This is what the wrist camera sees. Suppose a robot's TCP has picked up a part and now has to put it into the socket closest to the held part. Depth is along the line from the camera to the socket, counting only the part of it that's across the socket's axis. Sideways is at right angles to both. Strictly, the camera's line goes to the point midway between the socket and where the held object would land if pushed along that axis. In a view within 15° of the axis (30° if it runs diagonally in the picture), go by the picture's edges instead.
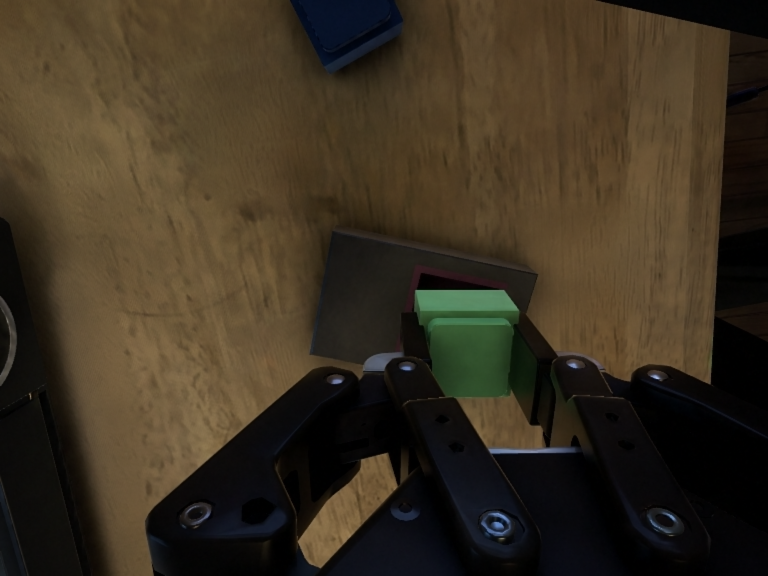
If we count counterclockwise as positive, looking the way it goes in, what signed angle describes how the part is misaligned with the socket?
11.4°
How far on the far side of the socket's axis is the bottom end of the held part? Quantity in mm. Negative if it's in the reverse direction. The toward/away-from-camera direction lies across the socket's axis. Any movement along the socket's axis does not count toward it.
-3.2
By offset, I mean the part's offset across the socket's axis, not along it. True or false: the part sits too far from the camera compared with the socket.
False
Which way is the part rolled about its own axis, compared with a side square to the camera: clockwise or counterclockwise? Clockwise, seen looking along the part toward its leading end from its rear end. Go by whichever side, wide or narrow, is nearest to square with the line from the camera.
Clockwise
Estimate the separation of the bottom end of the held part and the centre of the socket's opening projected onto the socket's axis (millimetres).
23.0 mm
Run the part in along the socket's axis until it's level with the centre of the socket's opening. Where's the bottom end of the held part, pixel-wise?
(448, 310)
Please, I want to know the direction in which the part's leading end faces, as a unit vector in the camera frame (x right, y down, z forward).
[-0.03, -0.33, 0.94]
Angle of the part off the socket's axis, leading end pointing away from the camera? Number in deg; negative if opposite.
-4.3
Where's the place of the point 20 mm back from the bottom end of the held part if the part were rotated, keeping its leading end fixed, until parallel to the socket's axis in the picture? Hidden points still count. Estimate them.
(465, 352)
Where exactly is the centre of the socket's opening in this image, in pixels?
(450, 318)
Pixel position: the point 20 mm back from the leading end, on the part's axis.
(467, 356)
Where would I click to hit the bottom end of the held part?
(457, 330)
